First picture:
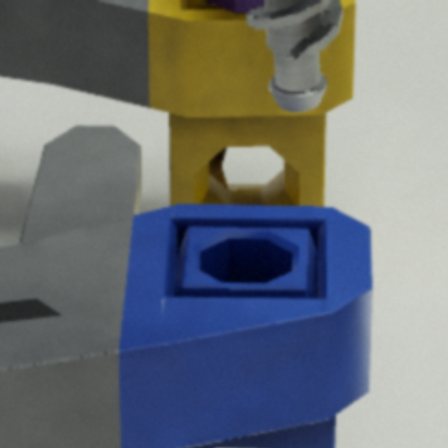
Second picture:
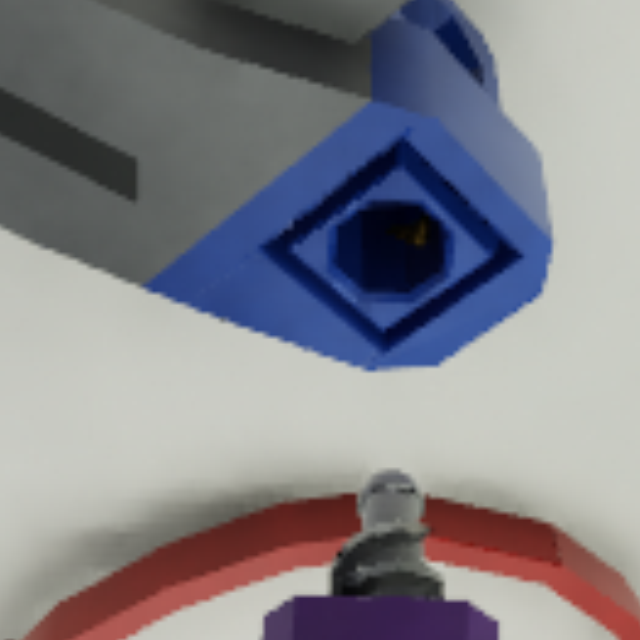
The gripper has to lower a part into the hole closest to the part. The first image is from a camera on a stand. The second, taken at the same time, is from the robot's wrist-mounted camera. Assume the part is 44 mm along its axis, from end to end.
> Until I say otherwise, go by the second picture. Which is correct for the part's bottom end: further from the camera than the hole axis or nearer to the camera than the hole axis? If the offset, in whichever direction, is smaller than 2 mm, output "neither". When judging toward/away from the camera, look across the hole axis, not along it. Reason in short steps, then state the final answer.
The second picture: leading end at [391, 486], hole at [390, 253]
The first picture: leading end at [299, 103], hole at [245, 256]
Let g be the gap along the axis, d the offset away from the second picture's camera, and s the offset to the right in the second picture
s ≈ -1.1 mm
In the second picture it looks 22.9 mm out along the axis: 0.62 g + 0.78 d = 22.9
In the first picture it looks 18.5 mm out along the axis: 0.87 g - 0.32 d + 0.38 s = 18.5
Solving: g = 25.2 mm, d = 9.3 mm
Answer: Further

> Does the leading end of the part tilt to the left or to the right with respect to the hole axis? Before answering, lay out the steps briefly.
Leading end at [391, 486]
10 mm back along its center line: [387, 560]
If it were straight, that would be at [395, 560]
The difference has a component of 7.6 px to the left
At about 10.2 px/mm, that's 7.6 / 10.2 = 0.7 mm
Its rear end leans asin(0.7 / 10) = 4° that way, so its leading end points to the right
Answer: Right
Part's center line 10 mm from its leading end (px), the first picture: [295, 30]
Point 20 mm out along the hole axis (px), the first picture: [246, 116]
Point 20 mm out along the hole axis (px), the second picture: [397, 383]
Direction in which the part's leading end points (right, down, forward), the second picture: [0.04, -0.79, 0.61]
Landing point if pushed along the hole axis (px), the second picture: [383, 320]
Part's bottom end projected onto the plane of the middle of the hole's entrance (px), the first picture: [295, 283]
